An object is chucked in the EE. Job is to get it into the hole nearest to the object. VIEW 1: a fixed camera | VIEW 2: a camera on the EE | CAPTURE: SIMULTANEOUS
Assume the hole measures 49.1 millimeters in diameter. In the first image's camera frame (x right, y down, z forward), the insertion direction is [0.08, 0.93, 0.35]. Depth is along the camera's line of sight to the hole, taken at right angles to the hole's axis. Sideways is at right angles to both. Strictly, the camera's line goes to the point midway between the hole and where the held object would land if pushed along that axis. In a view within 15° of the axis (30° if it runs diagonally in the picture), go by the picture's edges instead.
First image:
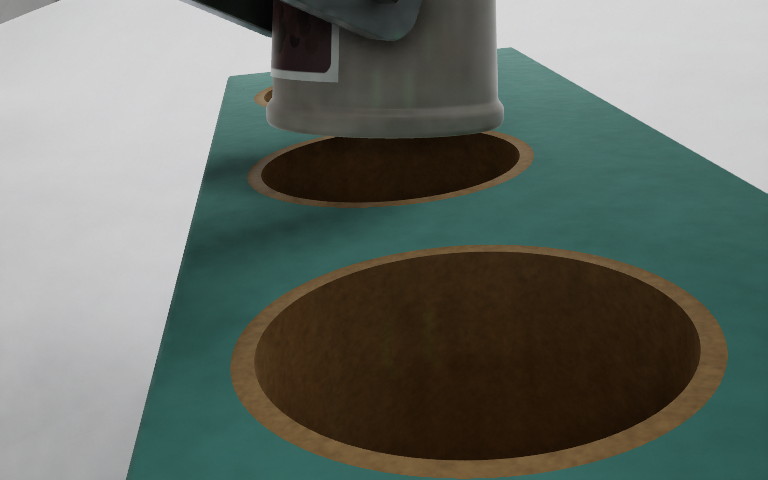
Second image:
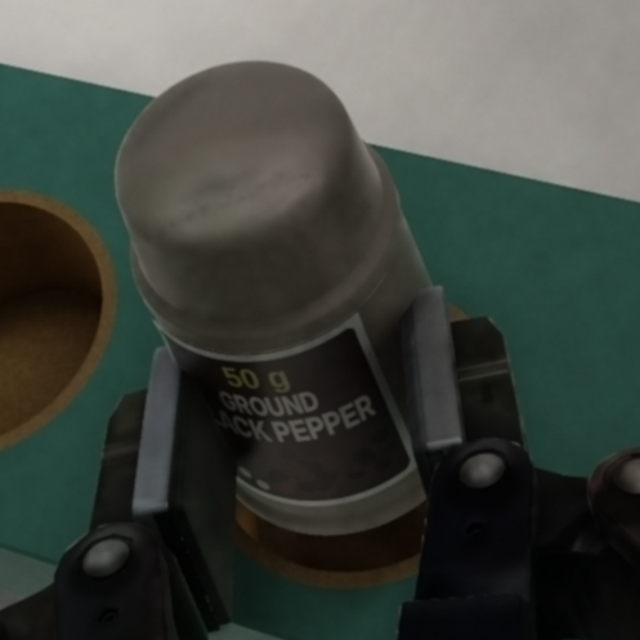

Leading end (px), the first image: [384, 124]
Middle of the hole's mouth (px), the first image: [389, 160]
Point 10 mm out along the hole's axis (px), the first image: [385, 109]
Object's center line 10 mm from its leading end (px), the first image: [385, 70]
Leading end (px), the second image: [343, 409]
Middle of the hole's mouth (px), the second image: [353, 424]
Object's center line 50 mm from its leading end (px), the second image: [266, 227]
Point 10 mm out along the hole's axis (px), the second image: [344, 401]
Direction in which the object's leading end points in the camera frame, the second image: [0.18, 0.66, 0.73]
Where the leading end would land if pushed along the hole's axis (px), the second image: [350, 425]
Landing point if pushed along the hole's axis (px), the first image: [387, 160]
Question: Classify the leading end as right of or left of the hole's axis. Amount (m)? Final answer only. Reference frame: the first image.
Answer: Left, 0.0003 m
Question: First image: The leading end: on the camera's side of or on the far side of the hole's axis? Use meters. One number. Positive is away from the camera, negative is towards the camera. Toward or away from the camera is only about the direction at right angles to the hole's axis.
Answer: 0.0005
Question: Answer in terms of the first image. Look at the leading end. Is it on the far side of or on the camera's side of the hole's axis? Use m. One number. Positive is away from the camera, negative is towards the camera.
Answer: 0.0005
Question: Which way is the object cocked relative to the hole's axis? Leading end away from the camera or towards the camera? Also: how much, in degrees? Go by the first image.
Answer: Towards, 7°
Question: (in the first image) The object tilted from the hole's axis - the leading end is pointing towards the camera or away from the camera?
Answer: Towards
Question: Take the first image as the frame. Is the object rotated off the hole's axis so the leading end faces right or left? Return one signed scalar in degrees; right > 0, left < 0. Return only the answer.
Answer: -6
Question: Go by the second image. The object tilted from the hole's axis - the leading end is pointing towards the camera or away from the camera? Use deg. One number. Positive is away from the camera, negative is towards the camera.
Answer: -9
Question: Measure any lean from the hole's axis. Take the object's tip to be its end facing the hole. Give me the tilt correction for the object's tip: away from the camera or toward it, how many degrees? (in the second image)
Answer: Away from the camera, 9°
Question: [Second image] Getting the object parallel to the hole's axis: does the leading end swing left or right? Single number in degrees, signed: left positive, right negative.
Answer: 1
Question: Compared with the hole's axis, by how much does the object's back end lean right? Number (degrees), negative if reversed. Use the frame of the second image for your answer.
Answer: -1
